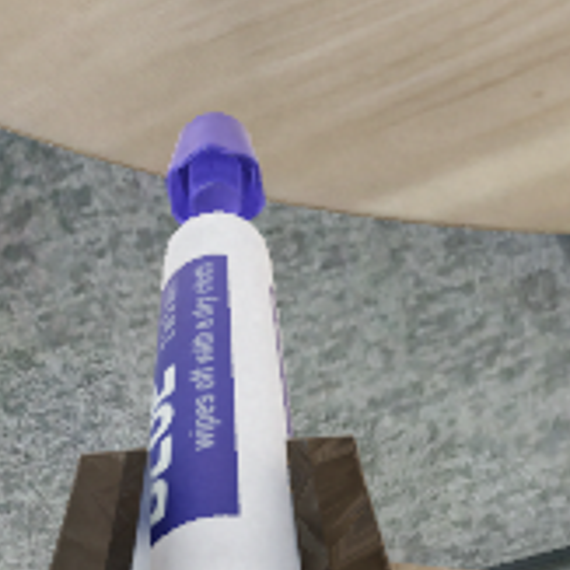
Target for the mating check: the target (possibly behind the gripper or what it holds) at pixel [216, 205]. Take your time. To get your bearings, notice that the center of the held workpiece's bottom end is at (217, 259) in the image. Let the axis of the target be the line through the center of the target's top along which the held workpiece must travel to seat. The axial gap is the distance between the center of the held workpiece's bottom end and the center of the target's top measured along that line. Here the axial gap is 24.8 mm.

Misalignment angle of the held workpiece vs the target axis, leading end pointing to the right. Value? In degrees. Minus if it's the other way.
0
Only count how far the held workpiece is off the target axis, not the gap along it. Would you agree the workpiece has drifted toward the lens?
Yes
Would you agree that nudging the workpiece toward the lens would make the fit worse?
Yes
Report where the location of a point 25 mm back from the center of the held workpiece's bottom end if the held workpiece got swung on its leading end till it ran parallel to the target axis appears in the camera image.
(219, 343)
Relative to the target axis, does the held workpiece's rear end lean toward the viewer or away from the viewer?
Toward
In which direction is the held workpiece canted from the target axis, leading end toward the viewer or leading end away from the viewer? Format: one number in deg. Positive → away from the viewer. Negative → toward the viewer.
5
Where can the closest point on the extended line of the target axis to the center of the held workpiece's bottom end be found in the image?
(218, 271)
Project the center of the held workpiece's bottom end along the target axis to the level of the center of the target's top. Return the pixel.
(214, 194)
